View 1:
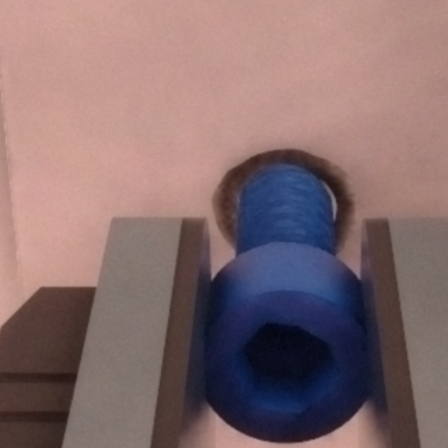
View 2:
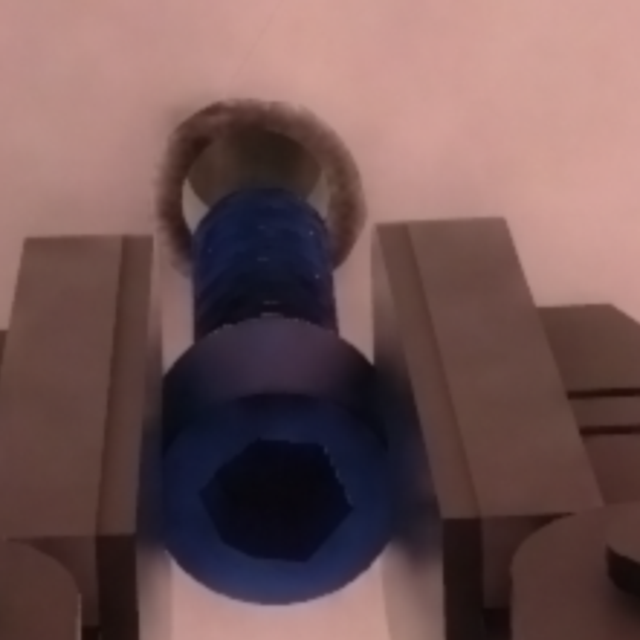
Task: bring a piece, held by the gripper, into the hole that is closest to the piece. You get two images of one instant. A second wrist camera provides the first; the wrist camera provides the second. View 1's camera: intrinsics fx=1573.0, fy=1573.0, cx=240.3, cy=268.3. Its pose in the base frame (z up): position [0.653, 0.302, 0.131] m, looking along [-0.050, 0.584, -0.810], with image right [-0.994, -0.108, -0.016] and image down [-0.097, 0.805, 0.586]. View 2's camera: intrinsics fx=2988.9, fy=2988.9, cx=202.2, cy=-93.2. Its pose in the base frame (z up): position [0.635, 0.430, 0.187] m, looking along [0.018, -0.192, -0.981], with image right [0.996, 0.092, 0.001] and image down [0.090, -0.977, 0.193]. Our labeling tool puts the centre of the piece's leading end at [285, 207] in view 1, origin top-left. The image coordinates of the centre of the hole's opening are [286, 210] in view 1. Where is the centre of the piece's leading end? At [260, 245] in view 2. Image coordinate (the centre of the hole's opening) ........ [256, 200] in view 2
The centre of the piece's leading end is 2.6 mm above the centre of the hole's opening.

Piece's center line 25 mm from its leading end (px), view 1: [285, 348]
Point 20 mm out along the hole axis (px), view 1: [288, 352]
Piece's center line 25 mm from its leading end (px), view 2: [274, 470]
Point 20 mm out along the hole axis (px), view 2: [262, 309]
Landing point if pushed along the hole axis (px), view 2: [259, 232]
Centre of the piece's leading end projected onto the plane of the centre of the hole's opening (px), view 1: [285, 191]
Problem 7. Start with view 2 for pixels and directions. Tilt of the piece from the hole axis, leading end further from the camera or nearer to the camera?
Nearer
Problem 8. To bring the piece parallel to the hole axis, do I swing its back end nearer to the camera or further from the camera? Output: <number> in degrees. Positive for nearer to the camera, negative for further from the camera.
10
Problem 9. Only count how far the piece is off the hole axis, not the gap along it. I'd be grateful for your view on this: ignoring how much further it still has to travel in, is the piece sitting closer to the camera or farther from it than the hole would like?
farther
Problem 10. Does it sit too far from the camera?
Yes.
